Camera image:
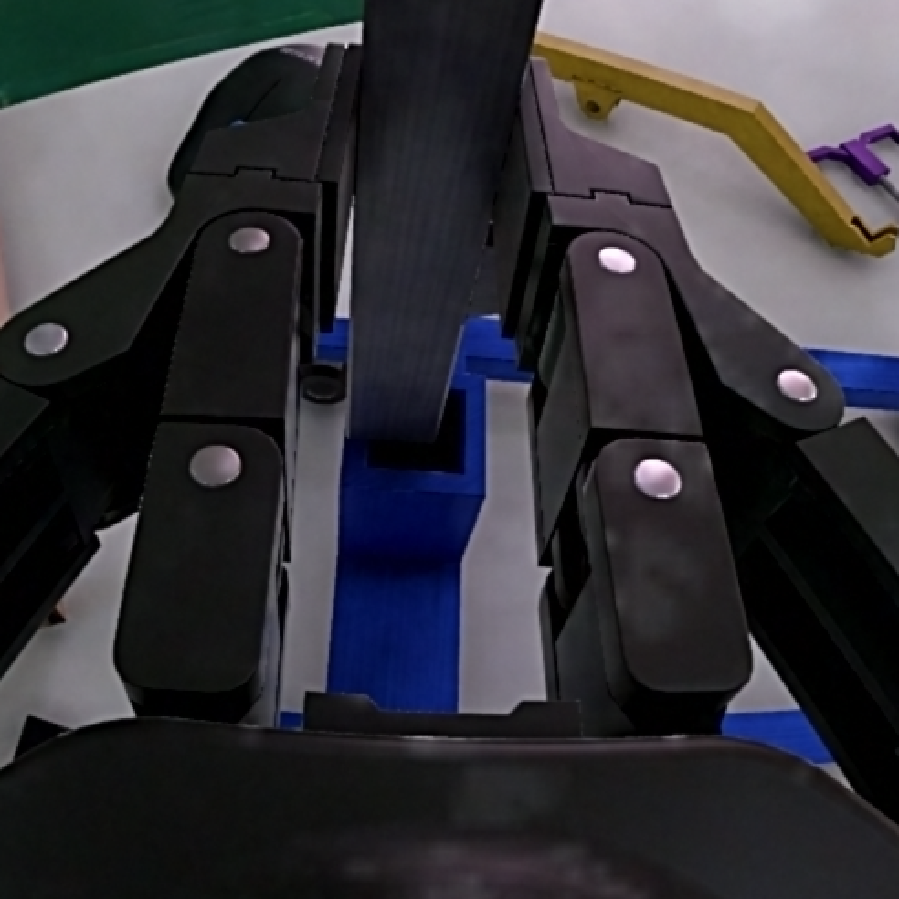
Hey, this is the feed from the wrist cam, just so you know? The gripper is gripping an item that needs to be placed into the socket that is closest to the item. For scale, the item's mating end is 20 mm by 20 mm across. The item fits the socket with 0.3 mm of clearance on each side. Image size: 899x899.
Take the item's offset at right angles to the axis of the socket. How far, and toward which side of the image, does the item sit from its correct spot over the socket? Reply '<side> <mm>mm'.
left 6.1mm
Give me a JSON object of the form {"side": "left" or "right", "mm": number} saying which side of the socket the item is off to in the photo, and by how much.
{"side": "left", "mm": 6.1}
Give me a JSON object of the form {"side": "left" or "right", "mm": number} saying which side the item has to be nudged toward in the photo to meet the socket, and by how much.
{"side": "right", "mm": 6.1}
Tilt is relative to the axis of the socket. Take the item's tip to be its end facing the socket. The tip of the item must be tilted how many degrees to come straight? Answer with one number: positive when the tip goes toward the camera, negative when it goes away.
+4.3°
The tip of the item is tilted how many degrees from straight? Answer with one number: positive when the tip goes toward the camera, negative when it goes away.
-4.3°
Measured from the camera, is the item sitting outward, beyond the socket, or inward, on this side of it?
Outward
